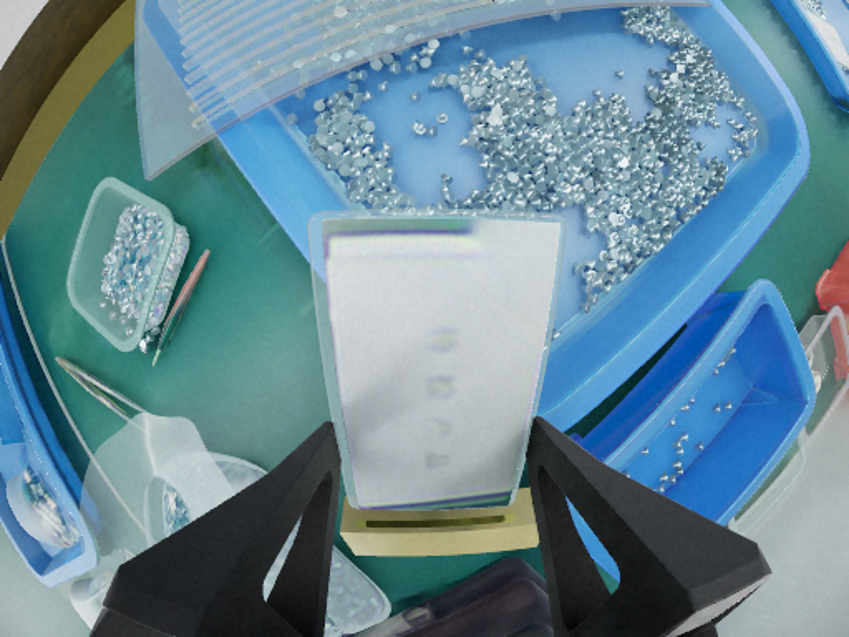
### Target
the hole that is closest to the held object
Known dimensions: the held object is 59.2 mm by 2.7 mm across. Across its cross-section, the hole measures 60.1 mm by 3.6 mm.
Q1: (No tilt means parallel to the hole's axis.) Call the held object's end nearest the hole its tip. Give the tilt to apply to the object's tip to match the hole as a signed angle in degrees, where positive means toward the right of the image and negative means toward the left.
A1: +6°
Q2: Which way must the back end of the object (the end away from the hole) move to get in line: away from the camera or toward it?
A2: Toward it
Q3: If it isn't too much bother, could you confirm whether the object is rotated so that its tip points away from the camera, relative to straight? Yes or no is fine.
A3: No
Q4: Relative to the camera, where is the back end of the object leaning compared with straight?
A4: Away from the camera
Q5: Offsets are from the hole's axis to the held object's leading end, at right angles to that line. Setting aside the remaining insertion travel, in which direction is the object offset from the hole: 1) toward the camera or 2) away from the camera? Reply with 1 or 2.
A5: 1
